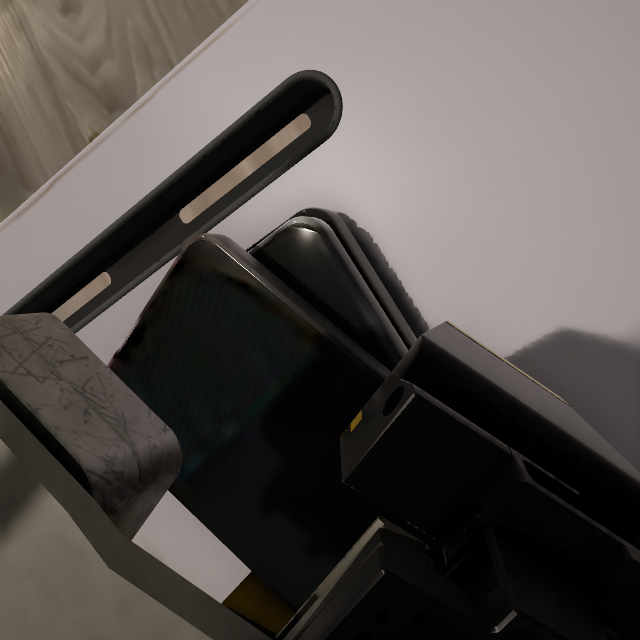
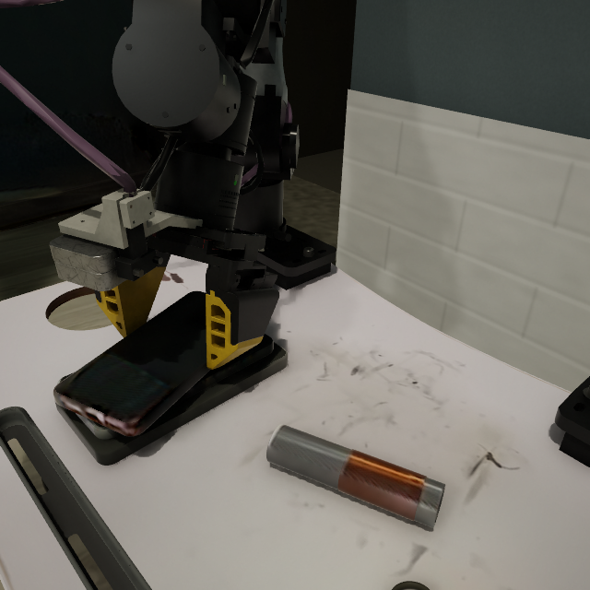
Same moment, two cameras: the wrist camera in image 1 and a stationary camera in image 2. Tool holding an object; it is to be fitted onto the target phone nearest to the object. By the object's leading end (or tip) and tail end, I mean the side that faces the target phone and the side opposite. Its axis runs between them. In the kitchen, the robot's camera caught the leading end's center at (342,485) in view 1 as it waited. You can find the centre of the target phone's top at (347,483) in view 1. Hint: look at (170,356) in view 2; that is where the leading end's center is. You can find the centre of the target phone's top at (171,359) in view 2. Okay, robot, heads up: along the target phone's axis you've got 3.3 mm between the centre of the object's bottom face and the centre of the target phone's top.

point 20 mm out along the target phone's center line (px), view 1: (323,507)
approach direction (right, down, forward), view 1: [0.36, -0.10, 0.93]
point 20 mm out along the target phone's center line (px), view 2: (169,337)
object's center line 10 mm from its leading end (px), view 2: (169,345)
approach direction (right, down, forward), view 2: [-0.02, 0.86, 0.50]
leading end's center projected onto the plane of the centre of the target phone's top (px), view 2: (170,359)
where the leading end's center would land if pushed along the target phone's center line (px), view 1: (346,481)
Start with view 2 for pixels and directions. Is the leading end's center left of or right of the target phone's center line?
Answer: left
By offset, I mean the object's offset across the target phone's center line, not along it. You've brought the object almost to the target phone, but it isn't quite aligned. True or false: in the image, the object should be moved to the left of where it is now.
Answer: False
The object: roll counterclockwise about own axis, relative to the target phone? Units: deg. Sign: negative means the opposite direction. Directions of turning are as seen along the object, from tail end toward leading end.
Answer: 19
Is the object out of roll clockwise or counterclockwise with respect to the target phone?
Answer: counterclockwise
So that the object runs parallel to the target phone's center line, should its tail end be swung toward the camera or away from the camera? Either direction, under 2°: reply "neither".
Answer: neither
